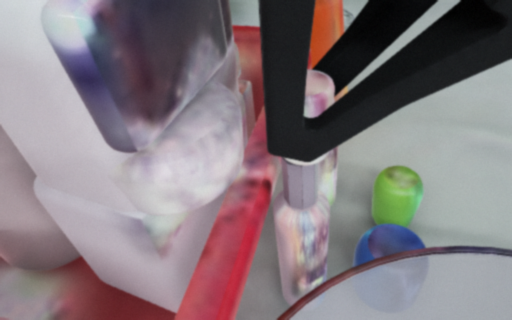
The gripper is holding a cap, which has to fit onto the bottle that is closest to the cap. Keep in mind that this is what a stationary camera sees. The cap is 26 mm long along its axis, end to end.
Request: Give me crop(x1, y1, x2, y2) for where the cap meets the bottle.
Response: crop(250, 90, 370, 210)
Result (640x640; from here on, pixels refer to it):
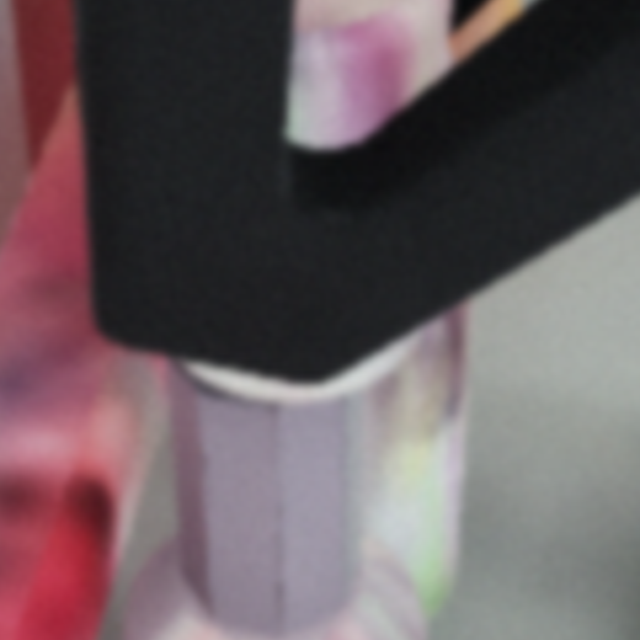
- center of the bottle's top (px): (263, 339)
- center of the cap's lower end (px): (288, 317)
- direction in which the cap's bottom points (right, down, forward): [0.07, 0.72, 0.69]
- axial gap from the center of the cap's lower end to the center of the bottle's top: 3 mm
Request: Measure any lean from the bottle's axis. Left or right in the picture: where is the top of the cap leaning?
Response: Right
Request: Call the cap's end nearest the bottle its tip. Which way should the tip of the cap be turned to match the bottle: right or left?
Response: Right
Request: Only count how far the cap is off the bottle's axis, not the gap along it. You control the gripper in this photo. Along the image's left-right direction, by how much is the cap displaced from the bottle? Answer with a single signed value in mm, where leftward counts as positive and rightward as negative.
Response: -2 mm
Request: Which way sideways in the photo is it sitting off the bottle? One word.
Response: right
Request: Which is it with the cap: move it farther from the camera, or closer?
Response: Move it farther from the camera, 1 mm.
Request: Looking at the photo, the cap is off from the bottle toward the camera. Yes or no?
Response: Yes
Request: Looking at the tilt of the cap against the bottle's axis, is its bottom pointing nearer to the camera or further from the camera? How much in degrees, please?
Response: 0.4° nearer
